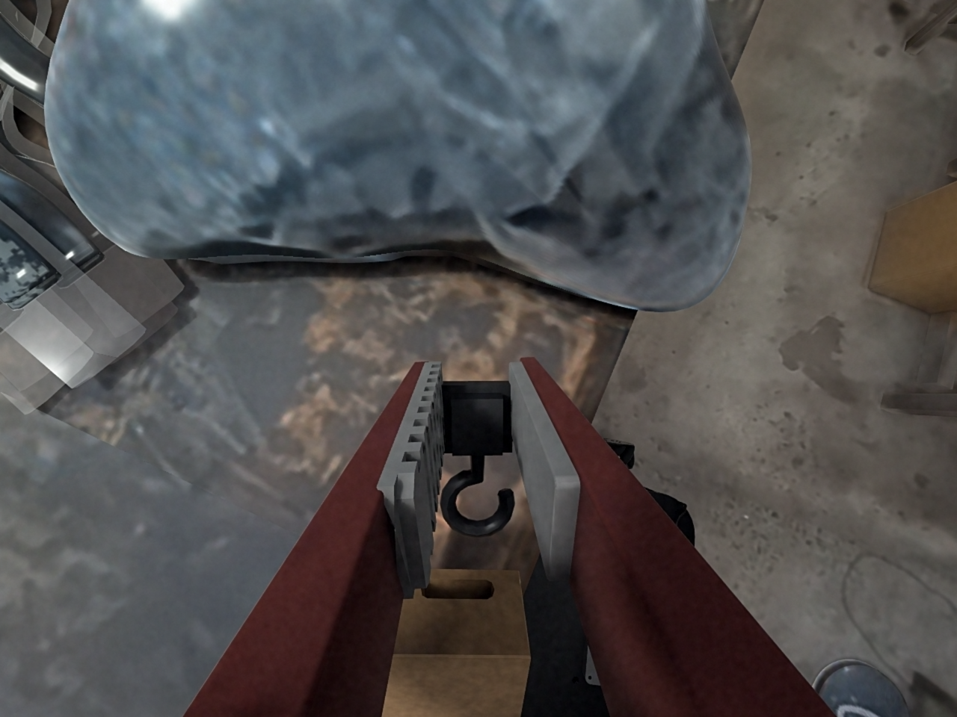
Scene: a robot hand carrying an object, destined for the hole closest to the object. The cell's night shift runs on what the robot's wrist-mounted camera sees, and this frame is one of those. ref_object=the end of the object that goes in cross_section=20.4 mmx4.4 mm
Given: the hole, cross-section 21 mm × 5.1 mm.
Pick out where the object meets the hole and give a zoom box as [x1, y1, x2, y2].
[310, 370, 650, 710]
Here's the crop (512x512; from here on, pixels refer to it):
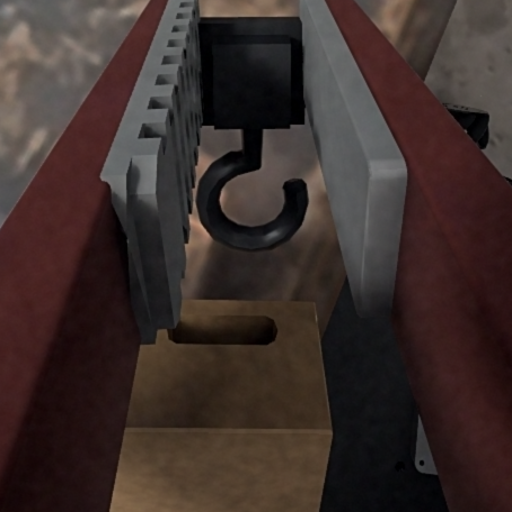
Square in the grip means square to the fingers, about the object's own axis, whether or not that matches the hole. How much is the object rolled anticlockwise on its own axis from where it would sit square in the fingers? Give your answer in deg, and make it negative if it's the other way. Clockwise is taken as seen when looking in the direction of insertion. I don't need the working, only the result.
-1
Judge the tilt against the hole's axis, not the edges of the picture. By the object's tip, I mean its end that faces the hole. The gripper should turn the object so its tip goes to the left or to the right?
So the tip goes to the left.
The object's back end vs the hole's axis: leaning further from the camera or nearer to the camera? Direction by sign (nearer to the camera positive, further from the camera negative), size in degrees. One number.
-10
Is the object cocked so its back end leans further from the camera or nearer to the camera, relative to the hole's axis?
further
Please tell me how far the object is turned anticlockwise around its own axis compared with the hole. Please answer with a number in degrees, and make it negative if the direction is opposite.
0
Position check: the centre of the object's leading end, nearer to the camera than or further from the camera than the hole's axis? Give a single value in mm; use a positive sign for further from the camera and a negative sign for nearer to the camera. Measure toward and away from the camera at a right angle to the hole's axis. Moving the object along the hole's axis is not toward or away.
+3.0
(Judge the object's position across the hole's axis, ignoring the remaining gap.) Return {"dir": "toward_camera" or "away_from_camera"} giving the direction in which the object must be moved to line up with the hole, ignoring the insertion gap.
{"dir": "toward_camera"}
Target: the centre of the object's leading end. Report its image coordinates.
[252, 250]
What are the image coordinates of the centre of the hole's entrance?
[222, 329]
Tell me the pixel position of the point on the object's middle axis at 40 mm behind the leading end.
[251, 39]
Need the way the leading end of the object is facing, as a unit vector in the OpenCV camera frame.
[0.00, 0.99, 0.17]
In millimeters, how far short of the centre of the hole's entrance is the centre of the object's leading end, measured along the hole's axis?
17.3 mm
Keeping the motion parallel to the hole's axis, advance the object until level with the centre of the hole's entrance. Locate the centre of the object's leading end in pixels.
[248, 313]
